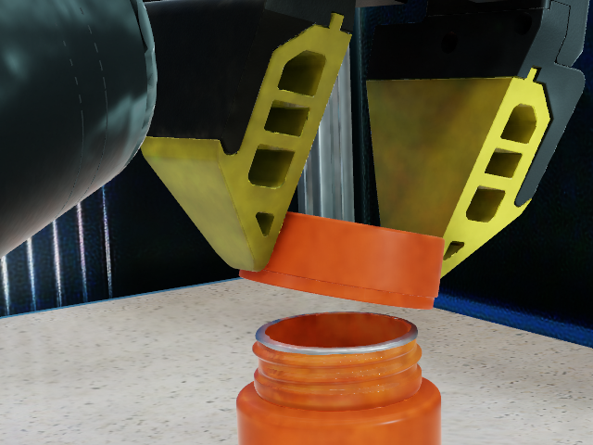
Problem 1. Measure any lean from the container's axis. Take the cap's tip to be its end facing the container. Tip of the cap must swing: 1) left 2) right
2
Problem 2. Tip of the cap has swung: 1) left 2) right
1
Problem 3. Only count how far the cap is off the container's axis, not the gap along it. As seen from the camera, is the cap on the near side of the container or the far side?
far
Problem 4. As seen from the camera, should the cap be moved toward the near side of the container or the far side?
near
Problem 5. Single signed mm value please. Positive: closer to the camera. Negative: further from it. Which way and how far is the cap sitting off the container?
-3.0
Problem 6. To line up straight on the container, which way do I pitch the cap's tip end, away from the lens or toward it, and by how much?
Away from the lens, 9°
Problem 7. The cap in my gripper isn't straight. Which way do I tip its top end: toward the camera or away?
Toward the camera.
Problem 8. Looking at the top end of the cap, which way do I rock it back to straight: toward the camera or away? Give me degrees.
Toward the camera, 9°
